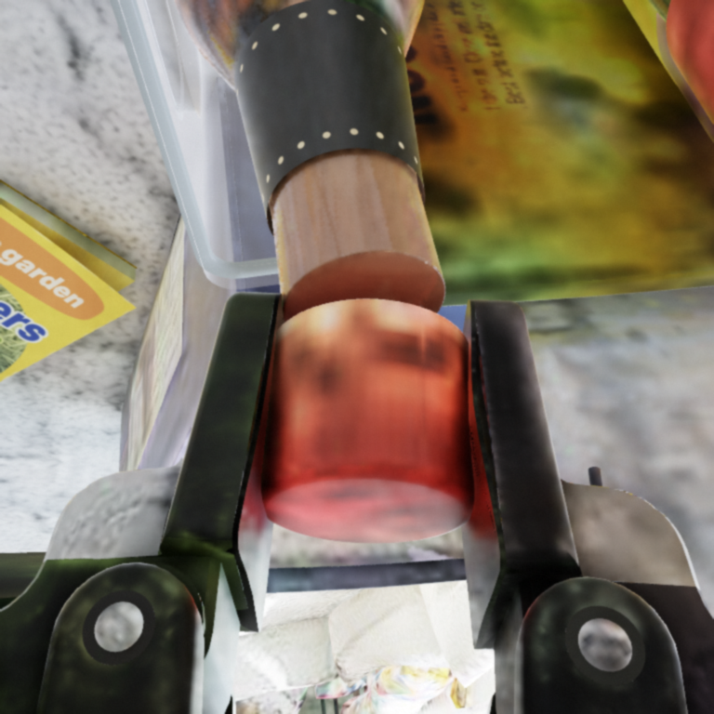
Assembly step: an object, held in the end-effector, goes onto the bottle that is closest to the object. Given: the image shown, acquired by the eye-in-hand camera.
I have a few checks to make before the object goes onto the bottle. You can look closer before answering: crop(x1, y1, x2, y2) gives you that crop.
crop(230, 150, 650, 570)
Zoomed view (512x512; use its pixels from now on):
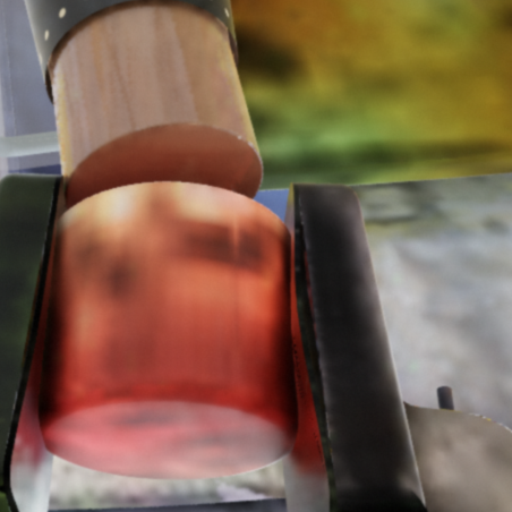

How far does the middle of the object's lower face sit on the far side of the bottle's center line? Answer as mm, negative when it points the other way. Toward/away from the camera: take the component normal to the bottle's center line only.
3.2

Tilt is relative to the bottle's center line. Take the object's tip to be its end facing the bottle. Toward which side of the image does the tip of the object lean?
Right

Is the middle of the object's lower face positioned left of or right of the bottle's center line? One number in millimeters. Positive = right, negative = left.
-0.7

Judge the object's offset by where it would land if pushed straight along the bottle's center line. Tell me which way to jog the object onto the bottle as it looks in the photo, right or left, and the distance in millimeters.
Right, 0.7 millimeters

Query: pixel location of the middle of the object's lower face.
[170, 252]

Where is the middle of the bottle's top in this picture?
[165, 191]

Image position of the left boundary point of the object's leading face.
[51, 256]

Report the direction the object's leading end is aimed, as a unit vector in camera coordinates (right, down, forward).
[0.03, -0.86, 0.51]

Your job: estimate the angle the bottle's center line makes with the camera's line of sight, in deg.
54.1°

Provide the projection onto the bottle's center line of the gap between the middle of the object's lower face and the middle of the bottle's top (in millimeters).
5.6 mm

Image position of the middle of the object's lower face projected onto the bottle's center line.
[173, 235]

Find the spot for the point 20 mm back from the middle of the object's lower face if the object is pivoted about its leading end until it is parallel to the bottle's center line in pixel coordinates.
[204, 431]

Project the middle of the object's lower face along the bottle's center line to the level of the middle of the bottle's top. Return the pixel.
[162, 209]
